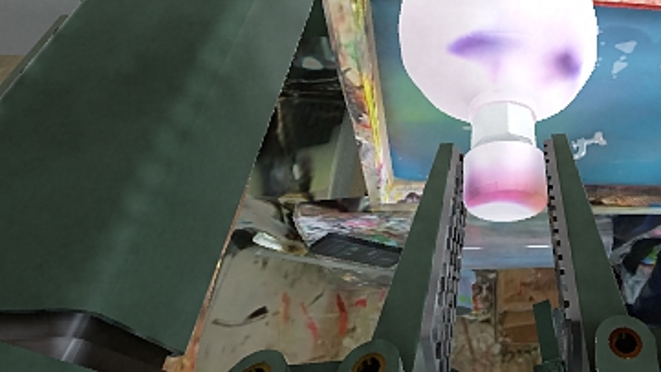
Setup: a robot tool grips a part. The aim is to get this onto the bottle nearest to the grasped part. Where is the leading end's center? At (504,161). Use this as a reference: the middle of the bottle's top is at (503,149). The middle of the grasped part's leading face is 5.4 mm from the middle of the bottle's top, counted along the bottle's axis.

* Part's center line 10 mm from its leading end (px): (505,189)
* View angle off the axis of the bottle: 60 degrees
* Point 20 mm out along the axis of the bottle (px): (505,204)
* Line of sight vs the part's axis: 61 degrees
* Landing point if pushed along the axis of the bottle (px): (504,147)
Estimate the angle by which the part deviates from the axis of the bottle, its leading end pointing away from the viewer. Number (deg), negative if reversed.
0
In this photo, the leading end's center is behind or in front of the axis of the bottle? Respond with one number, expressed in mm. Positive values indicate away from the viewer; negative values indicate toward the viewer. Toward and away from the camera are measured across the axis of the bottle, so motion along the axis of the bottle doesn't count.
-1.6
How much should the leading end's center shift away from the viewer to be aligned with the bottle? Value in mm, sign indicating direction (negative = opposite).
1.6
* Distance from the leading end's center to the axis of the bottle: 1.7 mm
